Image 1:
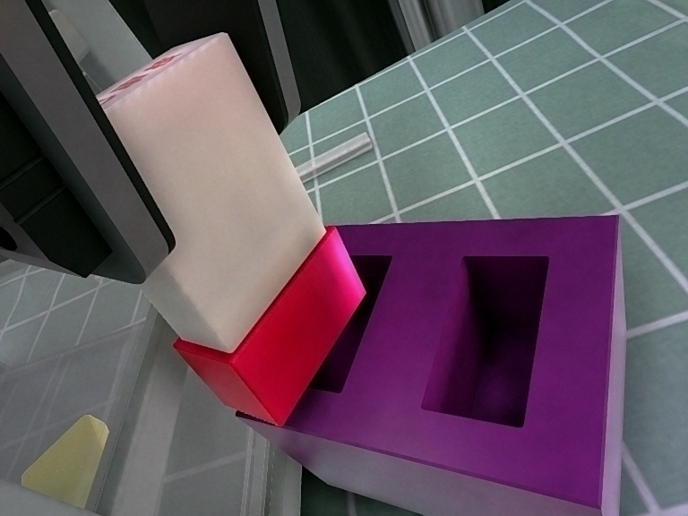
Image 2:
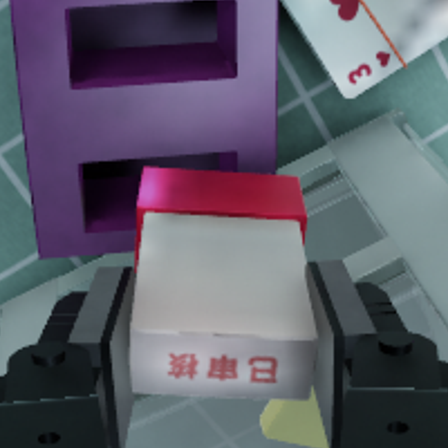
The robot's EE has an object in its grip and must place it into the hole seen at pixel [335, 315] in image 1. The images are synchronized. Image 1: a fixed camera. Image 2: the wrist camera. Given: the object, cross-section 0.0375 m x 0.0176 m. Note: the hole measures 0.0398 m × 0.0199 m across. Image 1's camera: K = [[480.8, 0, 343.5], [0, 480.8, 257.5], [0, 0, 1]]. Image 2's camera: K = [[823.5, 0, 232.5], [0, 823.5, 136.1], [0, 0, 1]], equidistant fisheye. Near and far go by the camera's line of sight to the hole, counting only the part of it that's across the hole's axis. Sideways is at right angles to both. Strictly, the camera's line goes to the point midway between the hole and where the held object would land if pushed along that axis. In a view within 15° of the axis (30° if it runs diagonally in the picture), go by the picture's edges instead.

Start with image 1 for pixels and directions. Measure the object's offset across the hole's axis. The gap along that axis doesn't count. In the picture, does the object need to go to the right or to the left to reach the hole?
It needs to go to the right.
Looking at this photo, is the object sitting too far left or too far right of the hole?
It's sitting too far left.
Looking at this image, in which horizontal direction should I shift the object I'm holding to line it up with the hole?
To the right.
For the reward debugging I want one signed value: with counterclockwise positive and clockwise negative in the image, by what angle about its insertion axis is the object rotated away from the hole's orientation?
-5°
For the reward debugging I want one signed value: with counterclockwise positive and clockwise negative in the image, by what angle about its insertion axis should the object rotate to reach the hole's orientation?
5°
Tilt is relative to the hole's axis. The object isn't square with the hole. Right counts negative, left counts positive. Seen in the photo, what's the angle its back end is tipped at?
-7°
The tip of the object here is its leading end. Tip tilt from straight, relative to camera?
4° toward the camera.
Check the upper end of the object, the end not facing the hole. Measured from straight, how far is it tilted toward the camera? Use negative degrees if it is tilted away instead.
-4°
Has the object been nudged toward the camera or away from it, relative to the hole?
Toward it
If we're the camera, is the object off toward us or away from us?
toward us
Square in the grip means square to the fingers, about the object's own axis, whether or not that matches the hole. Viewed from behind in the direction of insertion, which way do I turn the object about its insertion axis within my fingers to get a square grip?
Anticlockwise
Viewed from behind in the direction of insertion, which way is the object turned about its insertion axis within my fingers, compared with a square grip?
Clockwise
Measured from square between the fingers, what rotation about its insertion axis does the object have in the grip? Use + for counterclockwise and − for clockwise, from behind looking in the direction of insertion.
-6°
